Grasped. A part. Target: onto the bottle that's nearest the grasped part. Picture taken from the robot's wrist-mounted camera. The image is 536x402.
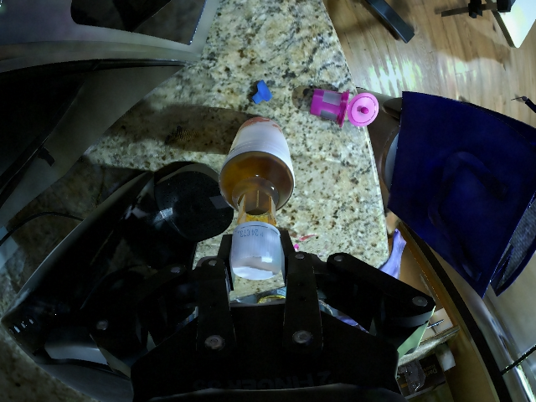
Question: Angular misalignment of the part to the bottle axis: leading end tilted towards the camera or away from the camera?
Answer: towards
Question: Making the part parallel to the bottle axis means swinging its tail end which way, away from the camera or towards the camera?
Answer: towards
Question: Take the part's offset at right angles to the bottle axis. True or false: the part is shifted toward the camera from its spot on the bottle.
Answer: False
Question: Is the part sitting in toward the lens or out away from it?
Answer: out
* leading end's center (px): (256, 235)
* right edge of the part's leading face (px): (280, 236)
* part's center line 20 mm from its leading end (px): (255, 263)
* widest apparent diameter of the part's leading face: 47 px
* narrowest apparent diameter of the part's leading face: 28 px
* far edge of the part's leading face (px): (255, 248)
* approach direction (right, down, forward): [-0.01, -0.51, 0.86]
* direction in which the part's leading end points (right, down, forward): [-0.01, -0.72, 0.69]
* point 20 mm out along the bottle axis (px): (255, 243)
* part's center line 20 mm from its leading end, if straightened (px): (255, 257)
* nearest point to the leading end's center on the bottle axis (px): (256, 230)
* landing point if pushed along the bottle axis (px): (256, 229)
